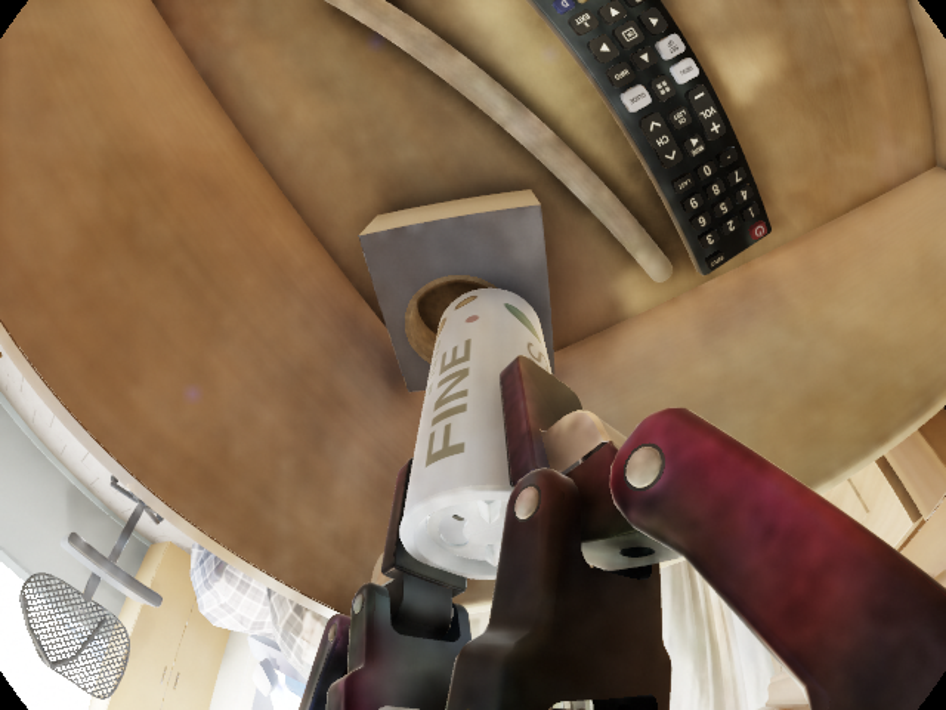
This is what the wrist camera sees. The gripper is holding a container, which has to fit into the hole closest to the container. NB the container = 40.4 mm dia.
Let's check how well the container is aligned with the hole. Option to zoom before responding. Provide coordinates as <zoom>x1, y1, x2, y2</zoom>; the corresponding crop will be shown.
<zoom>310, 170, 730, 590</zoom>
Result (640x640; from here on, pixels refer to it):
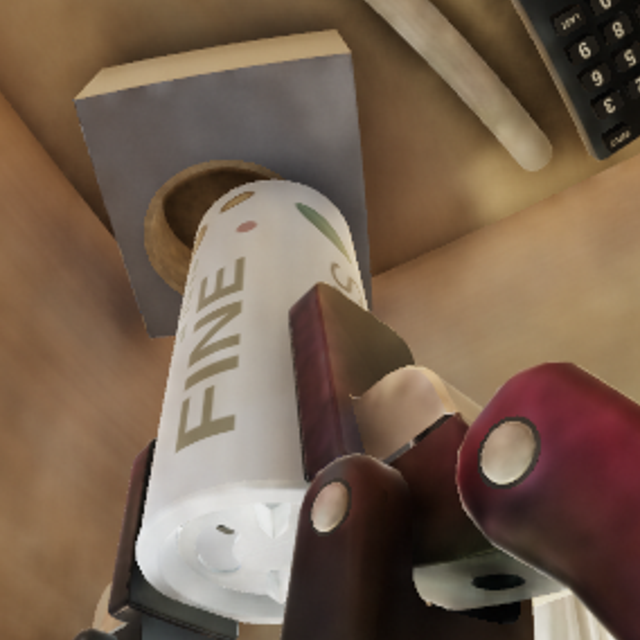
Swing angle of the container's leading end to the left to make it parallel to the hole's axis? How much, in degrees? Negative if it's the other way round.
1
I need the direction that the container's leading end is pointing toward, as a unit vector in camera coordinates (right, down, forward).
[0.03, -0.55, 0.84]
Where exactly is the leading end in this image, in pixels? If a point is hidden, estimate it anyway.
(273, 248)
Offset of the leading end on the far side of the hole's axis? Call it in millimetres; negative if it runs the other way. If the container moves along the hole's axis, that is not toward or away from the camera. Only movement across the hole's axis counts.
1
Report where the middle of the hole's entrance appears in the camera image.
(228, 239)
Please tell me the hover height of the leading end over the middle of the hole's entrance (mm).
2
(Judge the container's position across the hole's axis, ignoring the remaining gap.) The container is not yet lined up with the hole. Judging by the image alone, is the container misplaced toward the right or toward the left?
Toward the right
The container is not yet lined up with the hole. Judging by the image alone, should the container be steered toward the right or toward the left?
Toward the left
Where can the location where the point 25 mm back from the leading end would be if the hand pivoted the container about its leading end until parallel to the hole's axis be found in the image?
(275, 306)
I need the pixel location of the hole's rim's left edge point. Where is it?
(151, 237)
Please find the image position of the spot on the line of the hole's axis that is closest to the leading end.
(228, 243)
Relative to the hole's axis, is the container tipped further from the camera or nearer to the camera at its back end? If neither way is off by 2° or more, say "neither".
neither
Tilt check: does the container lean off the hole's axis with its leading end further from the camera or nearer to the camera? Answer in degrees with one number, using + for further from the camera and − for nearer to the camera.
1
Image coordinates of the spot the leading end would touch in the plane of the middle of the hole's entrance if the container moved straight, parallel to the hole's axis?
(273, 243)
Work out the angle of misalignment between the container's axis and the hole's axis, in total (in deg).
1
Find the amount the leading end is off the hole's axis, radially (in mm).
12
